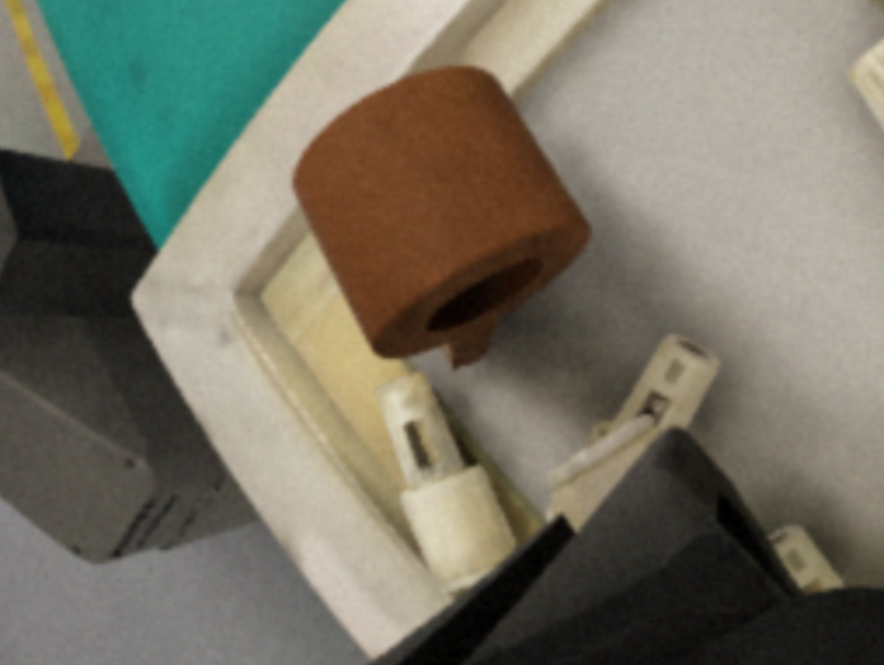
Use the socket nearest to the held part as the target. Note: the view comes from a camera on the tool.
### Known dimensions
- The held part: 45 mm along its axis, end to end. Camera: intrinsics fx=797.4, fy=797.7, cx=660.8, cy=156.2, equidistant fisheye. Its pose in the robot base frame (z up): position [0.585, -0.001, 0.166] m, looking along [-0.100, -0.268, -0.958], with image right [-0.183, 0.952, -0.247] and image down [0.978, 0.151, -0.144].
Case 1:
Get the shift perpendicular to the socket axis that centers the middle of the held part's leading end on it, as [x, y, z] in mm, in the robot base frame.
[2.5, -2.5, -2.3]

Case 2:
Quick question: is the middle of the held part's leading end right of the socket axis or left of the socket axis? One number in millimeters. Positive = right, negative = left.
2.3

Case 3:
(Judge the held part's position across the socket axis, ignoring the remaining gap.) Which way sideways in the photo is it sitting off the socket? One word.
right

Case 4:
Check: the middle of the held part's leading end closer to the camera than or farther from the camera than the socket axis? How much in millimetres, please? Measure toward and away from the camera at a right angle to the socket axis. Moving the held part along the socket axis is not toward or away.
Hard to tell from this view: probably between 12.0 mm closer and 2.0 mm closer. A closer look or another angle would help.

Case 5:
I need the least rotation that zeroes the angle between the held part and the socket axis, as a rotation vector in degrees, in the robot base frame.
[0, 0, 0]

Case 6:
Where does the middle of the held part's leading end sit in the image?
[594, 443]

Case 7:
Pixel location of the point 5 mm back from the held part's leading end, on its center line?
[612, 471]

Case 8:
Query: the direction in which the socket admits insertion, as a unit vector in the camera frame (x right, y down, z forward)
[-0.55, -0.80, 0.26]

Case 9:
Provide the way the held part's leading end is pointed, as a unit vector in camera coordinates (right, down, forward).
[-0.55, -0.79, 0.26]

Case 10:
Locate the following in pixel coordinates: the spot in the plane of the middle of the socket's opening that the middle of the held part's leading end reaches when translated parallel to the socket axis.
[495, 284]

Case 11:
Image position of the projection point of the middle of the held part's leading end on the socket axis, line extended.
[581, 451]
